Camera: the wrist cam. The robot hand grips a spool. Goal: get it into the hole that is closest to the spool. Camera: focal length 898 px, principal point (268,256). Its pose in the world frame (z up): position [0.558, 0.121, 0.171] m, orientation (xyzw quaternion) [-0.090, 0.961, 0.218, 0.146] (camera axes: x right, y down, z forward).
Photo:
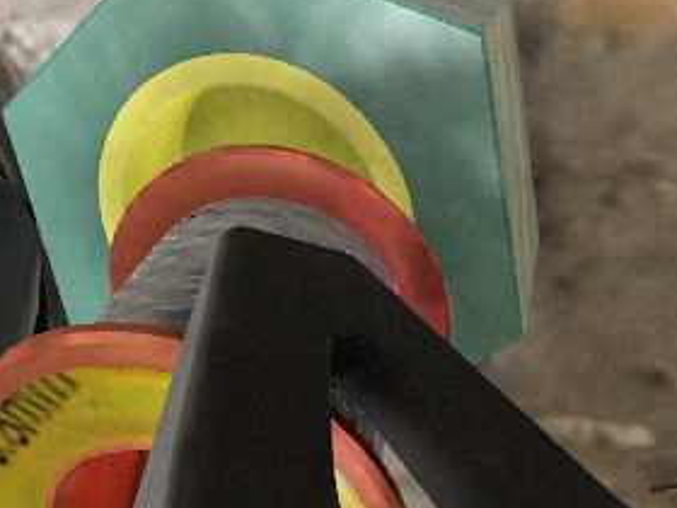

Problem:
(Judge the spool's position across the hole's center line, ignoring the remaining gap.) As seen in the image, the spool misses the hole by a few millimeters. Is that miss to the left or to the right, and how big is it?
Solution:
To the right, 16 mm

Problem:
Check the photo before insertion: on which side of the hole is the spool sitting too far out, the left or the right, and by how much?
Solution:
The right, 16 mm

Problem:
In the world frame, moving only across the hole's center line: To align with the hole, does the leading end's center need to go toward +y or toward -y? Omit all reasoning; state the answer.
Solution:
+y

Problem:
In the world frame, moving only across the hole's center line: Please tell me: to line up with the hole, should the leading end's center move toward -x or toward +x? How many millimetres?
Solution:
+x, 15 mm

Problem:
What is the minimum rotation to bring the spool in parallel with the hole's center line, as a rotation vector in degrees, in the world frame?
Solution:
[5, 5, 0]

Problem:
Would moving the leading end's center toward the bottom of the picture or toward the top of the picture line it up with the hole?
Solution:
Down

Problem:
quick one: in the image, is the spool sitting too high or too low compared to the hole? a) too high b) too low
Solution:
a

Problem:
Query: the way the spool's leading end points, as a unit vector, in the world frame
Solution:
[0.08, -0.09, -0.99]

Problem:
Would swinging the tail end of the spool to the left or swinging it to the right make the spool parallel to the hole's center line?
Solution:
Left

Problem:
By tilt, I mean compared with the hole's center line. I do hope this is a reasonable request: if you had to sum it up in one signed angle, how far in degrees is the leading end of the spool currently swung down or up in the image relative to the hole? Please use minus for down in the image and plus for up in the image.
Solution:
+6°

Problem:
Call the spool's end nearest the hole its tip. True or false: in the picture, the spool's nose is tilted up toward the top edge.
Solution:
True

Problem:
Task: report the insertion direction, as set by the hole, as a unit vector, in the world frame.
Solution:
[0.00, 0.00, -1.00]

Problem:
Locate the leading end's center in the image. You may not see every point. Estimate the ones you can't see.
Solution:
(276,300)

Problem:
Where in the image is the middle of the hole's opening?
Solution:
(248,218)

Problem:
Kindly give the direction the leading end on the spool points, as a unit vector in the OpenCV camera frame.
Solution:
[0.25, -0.49, 0.83]

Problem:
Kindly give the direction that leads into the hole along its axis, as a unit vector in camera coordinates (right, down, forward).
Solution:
[0.32, -0.39, 0.86]

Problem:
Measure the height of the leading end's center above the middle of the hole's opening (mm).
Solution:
32 mm

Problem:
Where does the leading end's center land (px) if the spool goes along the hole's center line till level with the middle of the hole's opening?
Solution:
(337,215)
